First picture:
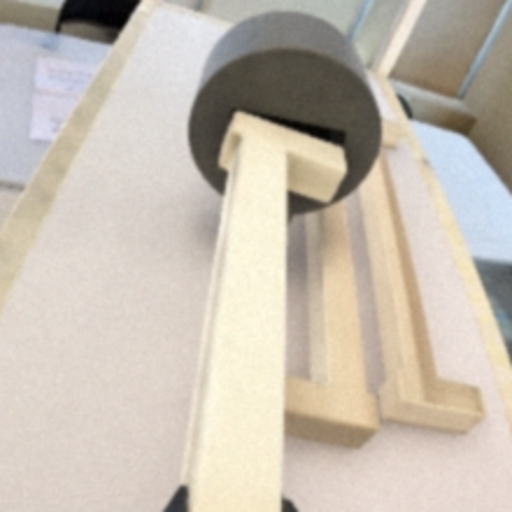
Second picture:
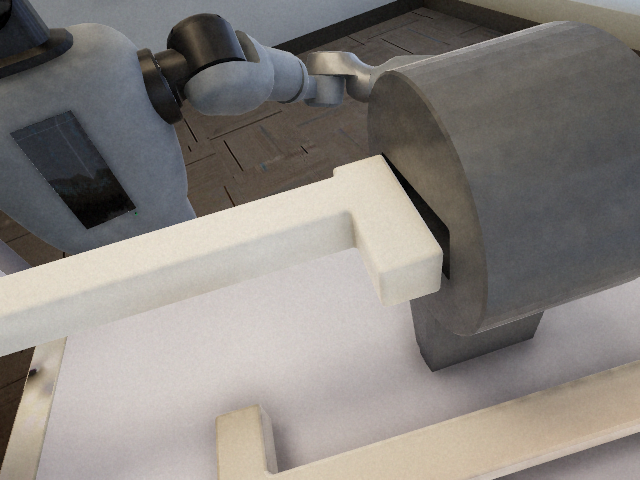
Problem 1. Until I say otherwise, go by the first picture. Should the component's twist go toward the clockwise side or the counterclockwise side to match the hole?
counterclockwise
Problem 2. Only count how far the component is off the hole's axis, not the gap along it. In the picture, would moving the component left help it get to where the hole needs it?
No
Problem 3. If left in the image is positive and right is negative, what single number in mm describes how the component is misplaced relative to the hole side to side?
+0.9 mm
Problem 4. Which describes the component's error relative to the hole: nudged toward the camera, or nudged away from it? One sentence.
It's nudged away from the camera.
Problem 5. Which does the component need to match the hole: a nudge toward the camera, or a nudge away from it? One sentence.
It needs a nudge toward the camera.
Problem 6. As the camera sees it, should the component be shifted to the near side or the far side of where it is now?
the near side
